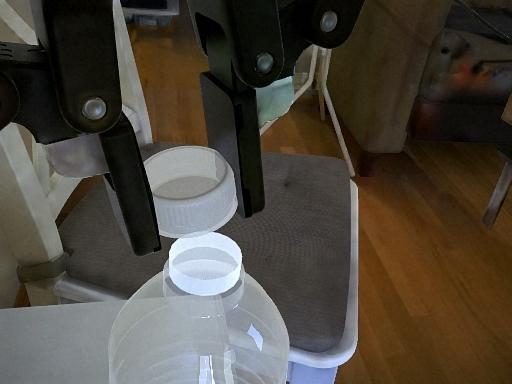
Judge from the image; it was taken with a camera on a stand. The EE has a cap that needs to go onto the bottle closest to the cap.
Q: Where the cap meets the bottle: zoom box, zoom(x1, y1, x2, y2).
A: zoom(110, 130, 310, 330)
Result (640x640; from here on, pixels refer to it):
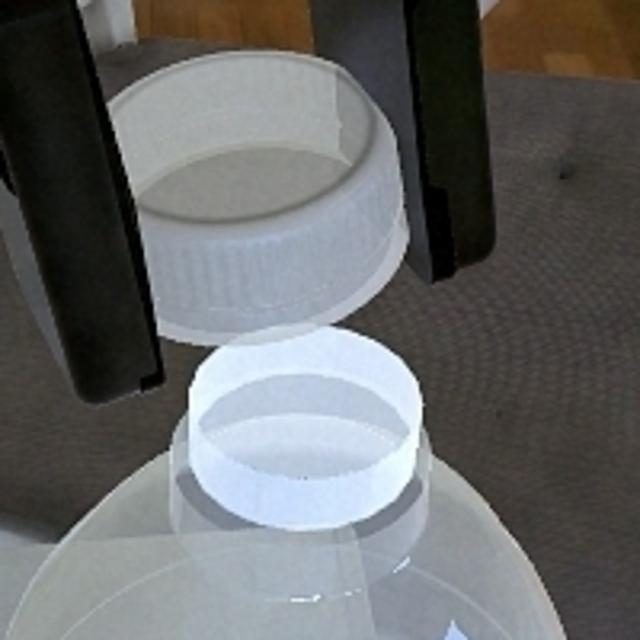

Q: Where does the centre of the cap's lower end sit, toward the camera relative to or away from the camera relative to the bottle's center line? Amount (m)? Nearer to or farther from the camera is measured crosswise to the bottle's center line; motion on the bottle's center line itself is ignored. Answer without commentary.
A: 0.0014 m away

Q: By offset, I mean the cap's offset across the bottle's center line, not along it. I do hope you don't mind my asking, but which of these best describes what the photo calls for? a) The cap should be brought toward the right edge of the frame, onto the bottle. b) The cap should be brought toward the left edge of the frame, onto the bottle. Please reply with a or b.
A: a

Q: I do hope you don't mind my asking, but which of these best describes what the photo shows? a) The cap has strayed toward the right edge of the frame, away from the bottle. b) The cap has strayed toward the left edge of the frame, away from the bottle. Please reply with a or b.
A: b

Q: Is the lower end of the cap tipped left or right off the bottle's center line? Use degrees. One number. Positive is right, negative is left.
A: 8

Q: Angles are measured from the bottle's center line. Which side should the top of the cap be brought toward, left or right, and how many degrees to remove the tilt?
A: Right, 8°

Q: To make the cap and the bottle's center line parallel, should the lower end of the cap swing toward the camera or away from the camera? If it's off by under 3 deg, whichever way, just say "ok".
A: toward

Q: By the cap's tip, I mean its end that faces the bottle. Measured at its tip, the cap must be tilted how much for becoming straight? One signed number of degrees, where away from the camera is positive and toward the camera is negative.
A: -5°
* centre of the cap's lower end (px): (252, 236)
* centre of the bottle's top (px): (306, 396)
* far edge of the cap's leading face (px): (257, 141)
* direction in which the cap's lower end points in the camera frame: [0.03, 0.77, 0.64]
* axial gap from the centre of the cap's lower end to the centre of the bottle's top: 0.0171 m
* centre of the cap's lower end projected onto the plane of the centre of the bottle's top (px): (247, 383)
